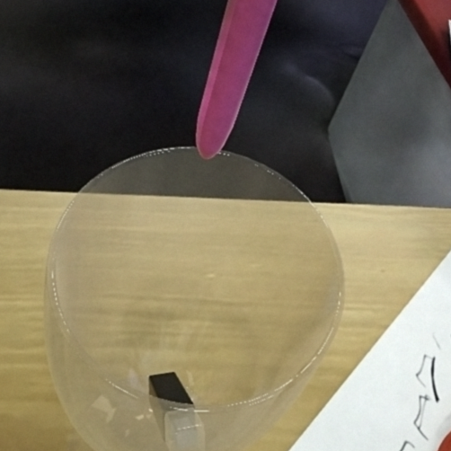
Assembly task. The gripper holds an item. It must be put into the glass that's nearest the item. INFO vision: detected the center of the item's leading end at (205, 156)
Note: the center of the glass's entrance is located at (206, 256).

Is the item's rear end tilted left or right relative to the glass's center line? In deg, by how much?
right, 2°
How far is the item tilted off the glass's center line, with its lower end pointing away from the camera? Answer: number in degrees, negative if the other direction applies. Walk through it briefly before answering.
If it were straight, the item would be seen about 42° from end-on
It's seen about 37° from end-on
Its rear end leans 42 - 37 = 5° closer to the camera, so its lower end points farther from the camera
Answer: +5
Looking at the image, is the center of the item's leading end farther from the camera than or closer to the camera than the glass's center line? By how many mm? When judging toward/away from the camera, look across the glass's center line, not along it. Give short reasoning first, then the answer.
Lower end at (205, 156), glass at (206, 256)
Gap along the axis ≈ 2.7 mm
Pushed straight in, it lands at (204, 162)
Its miss has a component of 90.0 px farther from the camera
Scale that way ≈ 2.84 px/mm
Offset = 90.0 / 2.84 = 31.7 mm
Answer: farther, 31.7 mm
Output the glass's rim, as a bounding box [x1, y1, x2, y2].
[55, 150, 338, 403]
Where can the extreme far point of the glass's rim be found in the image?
(231, 155)
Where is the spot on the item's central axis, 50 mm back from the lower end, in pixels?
(243, 31)
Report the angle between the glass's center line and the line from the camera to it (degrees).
32°
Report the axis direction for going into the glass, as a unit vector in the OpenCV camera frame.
[-0.25, 0.66, 0.71]
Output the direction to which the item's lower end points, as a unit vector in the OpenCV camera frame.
[-0.27, 0.59, 0.76]
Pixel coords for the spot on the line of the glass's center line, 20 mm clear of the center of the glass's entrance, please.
(219, 213)
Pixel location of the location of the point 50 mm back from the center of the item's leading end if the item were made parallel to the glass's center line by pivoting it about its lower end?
(240, 19)
